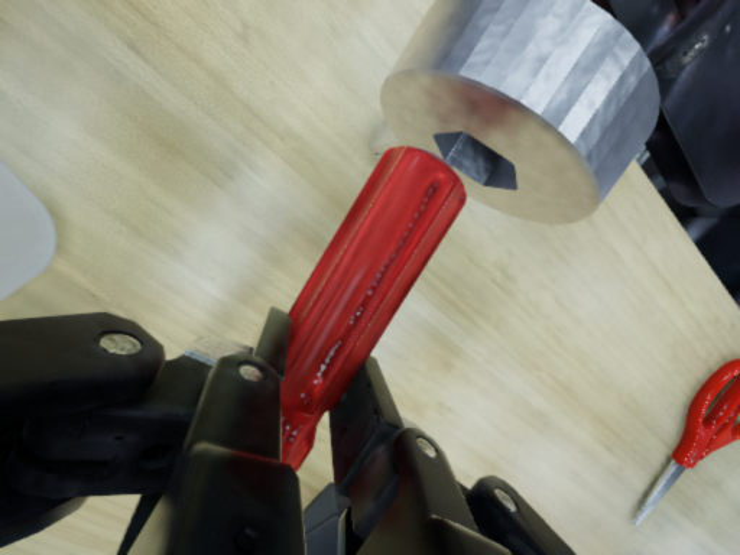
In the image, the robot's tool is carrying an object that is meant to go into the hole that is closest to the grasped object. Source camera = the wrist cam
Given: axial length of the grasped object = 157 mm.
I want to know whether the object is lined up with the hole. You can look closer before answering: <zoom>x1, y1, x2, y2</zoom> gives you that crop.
<zoom>230, 30, 670, 470</zoom>
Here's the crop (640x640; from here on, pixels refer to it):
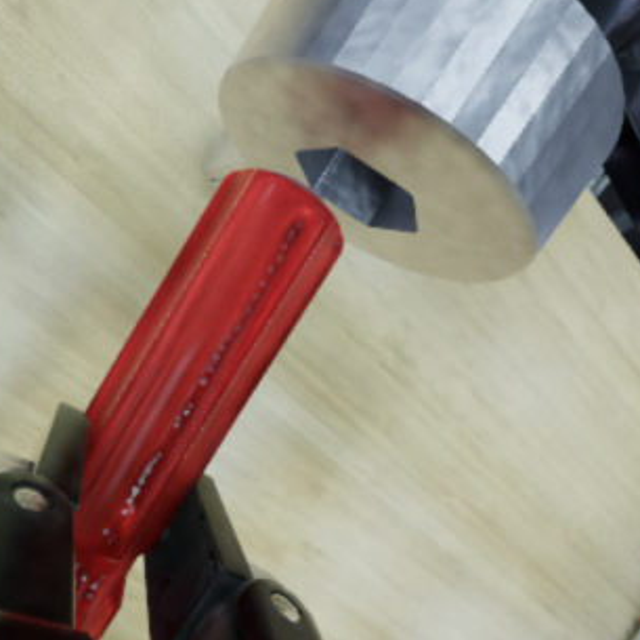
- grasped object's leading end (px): (298, 189)
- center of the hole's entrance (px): (355, 192)
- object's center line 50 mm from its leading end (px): (171, 395)
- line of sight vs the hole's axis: 69 deg
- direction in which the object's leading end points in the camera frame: [0.52, -0.85, -0.08]
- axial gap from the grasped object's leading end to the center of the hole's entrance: 6.6 mm
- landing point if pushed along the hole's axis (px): (316, 161)

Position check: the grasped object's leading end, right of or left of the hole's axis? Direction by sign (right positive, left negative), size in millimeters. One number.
-10.2

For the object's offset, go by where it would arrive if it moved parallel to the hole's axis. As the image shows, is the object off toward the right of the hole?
No

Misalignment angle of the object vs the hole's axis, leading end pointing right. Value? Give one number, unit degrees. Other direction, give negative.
-1

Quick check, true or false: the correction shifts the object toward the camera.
False

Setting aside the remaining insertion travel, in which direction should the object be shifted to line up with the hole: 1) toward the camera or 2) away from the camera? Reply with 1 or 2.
2
